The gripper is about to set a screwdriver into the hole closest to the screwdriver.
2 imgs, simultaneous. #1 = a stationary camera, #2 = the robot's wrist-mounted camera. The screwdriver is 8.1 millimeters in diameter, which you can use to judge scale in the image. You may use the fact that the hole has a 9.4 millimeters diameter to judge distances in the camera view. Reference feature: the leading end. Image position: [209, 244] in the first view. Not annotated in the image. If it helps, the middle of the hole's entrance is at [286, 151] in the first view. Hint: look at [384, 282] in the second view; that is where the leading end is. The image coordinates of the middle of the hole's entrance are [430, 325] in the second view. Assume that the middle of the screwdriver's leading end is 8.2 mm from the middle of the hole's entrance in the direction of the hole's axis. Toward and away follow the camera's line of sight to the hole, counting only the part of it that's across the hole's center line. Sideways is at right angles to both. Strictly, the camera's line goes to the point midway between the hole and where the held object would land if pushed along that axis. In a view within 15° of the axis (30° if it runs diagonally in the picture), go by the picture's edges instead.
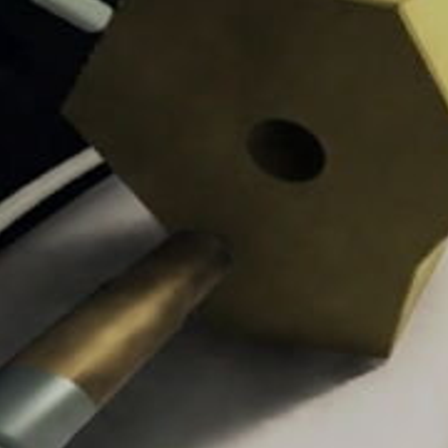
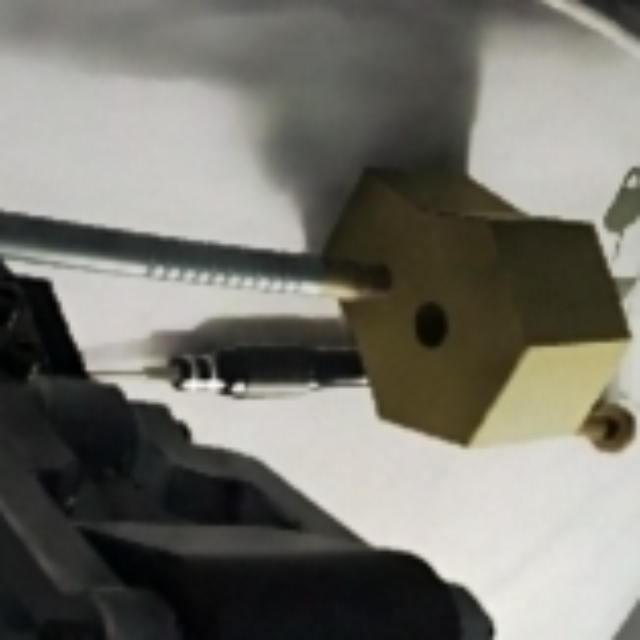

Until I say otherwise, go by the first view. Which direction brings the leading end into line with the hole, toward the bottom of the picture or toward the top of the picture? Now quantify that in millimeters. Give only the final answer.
2.1 mm up

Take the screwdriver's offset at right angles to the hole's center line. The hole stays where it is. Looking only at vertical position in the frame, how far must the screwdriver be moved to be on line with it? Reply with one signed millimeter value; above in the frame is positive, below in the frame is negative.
+2.1 mm

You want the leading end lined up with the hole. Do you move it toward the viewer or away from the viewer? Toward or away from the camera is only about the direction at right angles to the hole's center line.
Toward
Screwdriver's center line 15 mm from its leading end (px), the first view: [79, 363]
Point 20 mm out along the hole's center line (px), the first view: [147, 270]
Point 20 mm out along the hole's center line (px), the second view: [352, 326]
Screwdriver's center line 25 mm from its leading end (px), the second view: [281, 271]
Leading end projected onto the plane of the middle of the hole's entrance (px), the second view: [415, 282]
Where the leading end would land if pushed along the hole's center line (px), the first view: [257, 200]
